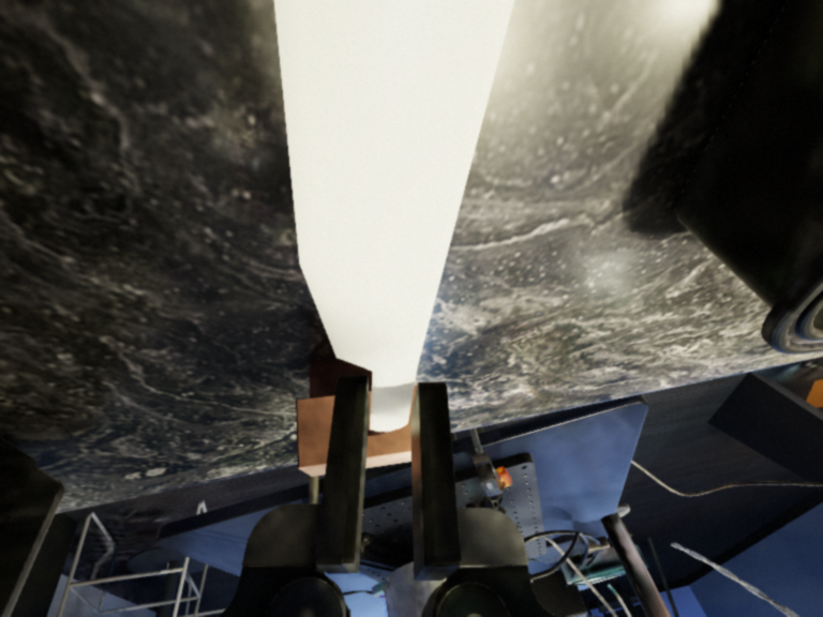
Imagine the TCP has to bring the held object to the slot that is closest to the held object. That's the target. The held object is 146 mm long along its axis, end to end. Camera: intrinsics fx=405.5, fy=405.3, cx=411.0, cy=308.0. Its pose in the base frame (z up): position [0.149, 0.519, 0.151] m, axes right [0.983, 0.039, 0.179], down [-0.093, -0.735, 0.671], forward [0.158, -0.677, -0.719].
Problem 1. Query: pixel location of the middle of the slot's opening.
(374, 431)

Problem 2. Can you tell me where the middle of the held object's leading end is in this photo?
(389, 429)

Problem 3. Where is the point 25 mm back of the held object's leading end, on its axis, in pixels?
(388, 414)

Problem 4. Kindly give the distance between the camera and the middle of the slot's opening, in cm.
16.2 cm

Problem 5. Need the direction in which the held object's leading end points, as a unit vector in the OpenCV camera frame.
[-0.04, 0.44, 0.90]

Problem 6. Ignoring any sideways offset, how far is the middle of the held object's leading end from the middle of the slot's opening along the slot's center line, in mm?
Can't tell exactly when looking along the axis: probably 10 to 28 mm. A side view would help.

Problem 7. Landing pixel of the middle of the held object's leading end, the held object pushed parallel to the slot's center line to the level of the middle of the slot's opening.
(387, 436)

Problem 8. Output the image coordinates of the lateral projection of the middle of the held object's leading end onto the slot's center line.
(375, 424)

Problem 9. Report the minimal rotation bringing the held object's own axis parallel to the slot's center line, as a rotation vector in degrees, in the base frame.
[0, 1, -3]

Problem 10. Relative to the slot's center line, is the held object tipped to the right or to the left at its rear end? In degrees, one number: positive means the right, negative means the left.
-3

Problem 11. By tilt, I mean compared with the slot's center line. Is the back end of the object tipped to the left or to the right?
left

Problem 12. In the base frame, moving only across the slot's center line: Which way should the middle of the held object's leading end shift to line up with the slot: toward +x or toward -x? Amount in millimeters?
5 mm -x

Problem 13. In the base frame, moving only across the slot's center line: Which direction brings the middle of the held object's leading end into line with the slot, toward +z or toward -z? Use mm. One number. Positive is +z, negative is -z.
-2

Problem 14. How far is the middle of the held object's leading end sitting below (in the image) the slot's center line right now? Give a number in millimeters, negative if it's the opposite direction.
1

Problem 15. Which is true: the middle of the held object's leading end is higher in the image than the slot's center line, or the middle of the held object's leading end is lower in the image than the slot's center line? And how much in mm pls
1 mm lower

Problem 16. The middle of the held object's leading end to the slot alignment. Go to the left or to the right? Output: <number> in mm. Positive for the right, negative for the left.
-5

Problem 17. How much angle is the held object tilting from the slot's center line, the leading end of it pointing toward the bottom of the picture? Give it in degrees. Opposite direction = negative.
0

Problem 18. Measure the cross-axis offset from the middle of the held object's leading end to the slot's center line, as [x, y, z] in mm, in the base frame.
[-4.6, 0.8, -2.0]

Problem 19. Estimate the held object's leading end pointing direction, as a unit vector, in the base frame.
[0.06, -0.93, -0.36]
